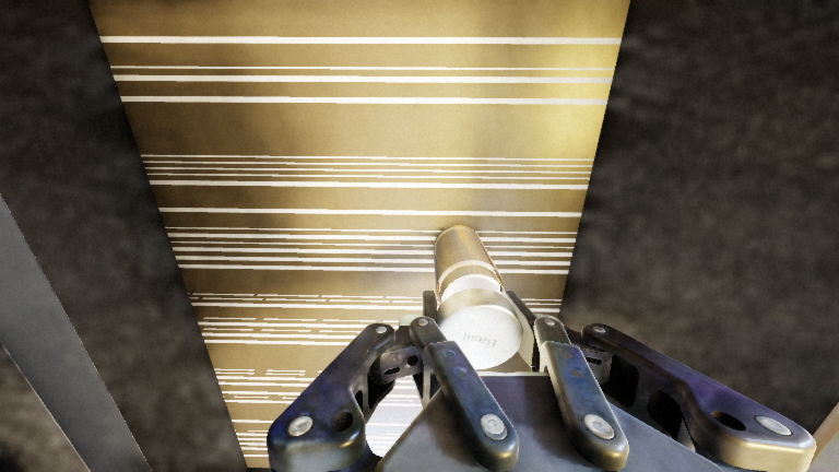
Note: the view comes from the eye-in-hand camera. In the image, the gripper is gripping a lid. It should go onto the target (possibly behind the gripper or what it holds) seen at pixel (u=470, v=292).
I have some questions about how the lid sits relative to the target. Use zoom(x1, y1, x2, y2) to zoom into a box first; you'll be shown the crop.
zoom(380, 220, 550, 390)
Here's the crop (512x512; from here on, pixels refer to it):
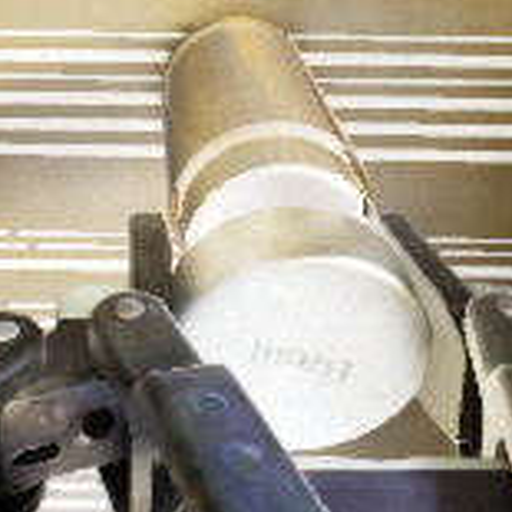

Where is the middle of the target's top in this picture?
[273, 218]

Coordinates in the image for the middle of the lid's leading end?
[284, 303]

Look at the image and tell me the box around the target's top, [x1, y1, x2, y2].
[172, 128, 373, 301]

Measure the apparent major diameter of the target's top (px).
202

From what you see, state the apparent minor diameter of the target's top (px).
170

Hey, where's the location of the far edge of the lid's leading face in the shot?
[309, 387]

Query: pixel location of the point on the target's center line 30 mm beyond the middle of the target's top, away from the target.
[300, 310]

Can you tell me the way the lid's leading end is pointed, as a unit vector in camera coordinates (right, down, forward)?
[0.00, -0.42, 0.91]

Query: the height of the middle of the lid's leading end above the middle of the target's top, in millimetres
27.0

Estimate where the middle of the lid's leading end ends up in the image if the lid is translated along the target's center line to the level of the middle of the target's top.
[262, 222]

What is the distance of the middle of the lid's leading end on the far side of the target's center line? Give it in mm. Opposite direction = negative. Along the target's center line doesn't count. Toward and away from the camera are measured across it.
0.2

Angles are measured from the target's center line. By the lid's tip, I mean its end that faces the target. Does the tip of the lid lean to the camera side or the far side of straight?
It leans to the camera side, by 5°.

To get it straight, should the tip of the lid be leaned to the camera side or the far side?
Lean it 5° to the far side.

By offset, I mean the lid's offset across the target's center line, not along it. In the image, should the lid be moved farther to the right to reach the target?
Yes
